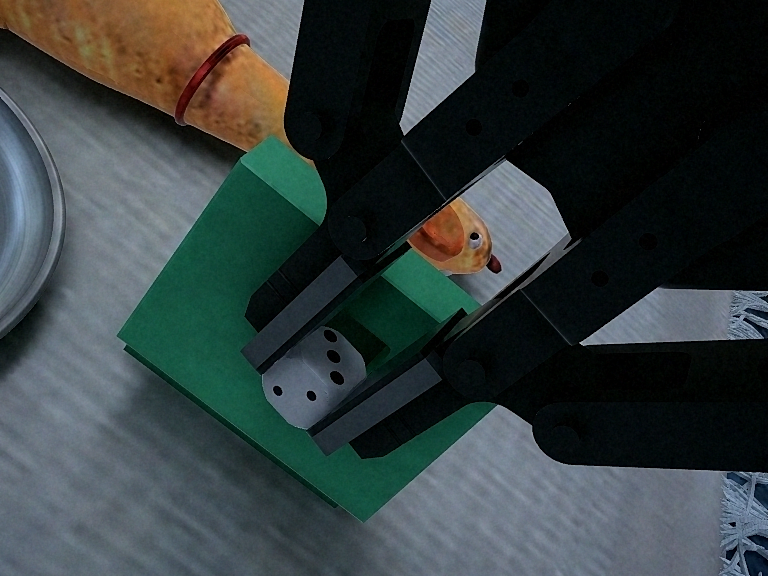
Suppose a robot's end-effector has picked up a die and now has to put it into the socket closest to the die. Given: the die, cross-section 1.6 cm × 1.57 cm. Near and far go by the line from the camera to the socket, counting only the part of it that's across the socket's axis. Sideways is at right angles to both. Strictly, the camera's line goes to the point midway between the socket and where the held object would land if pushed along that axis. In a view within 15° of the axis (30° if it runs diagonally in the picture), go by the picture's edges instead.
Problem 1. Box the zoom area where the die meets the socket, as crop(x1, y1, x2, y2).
crop(210, 230, 470, 490)
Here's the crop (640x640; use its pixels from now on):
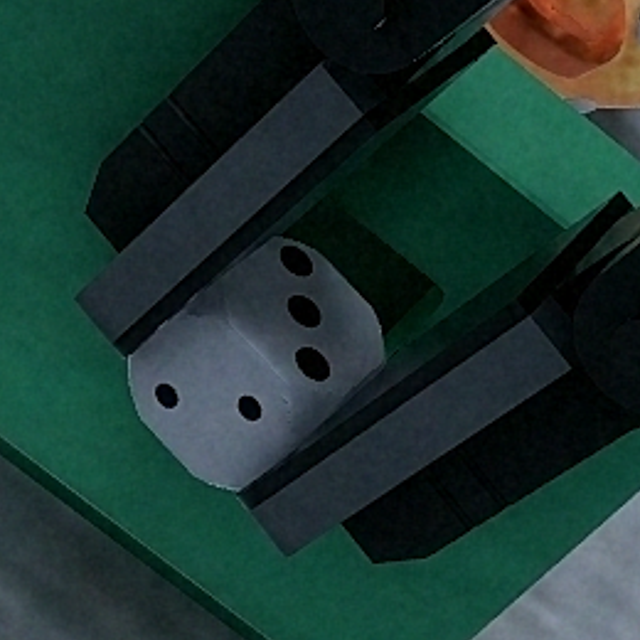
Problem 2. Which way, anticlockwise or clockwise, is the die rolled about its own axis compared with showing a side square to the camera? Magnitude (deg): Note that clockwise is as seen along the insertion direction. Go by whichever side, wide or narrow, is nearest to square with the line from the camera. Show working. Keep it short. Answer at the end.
Across its leading end, its midline runs from (244, 263) to (363, 389)
Square to the camera, that would run from (250, 257) to (357, 394)
So it's rolled about 7° anticlockwise
=> 7 deg anticlockwise
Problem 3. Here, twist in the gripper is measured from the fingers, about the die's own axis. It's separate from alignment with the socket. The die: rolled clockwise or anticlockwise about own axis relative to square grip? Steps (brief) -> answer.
Across its leading end, its midline runs from (244, 263) to (363, 389)
Square in the fingers, that would run from (249, 257) to (357, 394)
So it's rolled about 7° anticlockwise
=> Anticlockwise
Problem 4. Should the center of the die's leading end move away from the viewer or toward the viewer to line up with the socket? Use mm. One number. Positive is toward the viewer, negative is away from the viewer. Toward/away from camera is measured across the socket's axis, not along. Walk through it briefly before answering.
Leading end at (303, 326), socket at (299, 294)
Gap along the axis ≈ 9.5 mm
Pushed straight in, it lands at (330, 275)
Its miss has a component of 31.2 px toward the viewer
Scale that way ≈ 8.66 px/mm
Offset = 31.2 / 8.66 = 3.6 mm
=> -3.6
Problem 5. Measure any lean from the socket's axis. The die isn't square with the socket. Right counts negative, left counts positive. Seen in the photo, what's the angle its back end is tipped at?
15°
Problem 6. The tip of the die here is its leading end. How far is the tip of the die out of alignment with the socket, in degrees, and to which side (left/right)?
15 degrees, right
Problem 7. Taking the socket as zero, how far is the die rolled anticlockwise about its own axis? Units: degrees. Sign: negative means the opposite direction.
0
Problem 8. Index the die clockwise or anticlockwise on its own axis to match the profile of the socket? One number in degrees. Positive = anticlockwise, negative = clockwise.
0
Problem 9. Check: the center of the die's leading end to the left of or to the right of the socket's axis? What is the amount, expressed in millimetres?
1.8 mm right
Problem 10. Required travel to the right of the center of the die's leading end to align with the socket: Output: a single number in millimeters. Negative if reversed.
-1.8
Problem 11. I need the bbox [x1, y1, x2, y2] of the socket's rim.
[153, 153, 451, 426]
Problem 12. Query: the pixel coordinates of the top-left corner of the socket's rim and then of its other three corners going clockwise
(273, 153), (451, 295), (323, 426), (153, 293)
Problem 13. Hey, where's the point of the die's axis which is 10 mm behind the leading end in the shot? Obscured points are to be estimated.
(245, 372)
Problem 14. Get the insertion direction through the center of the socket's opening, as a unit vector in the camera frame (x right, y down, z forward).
[0.21, -0.42, 0.88]
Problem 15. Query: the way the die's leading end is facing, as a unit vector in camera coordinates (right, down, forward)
[0.45, -0.32, 0.83]
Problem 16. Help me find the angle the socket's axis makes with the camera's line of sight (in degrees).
34
